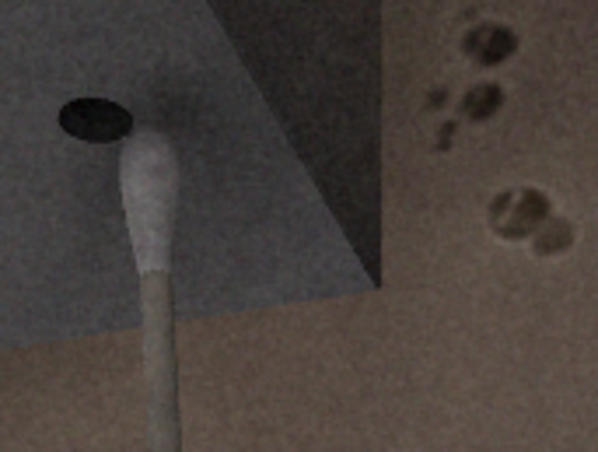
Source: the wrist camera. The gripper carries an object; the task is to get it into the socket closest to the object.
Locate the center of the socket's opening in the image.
x=95, y=120

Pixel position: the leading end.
x=148, y=123

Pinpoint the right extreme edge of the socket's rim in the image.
x=133, y=124

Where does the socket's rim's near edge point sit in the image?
x=96, y=97

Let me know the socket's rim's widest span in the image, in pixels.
77

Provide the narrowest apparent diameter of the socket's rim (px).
45

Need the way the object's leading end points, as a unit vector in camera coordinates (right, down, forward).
[-0.06, -0.93, 0.35]

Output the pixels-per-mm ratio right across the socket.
12.3

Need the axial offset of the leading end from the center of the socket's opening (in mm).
1.2

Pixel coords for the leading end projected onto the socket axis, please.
x=94, y=132

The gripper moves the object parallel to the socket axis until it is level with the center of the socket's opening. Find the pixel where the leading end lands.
x=149, y=111

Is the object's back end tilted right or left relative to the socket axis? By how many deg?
6.0° right

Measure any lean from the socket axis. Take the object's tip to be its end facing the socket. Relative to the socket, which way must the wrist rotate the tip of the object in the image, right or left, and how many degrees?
Right, 6.0 degrees

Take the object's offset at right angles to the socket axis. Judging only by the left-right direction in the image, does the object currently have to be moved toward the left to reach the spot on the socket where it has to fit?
Yes

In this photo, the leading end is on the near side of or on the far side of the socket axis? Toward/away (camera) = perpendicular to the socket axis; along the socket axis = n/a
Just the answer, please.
near side

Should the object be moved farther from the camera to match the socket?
Yes
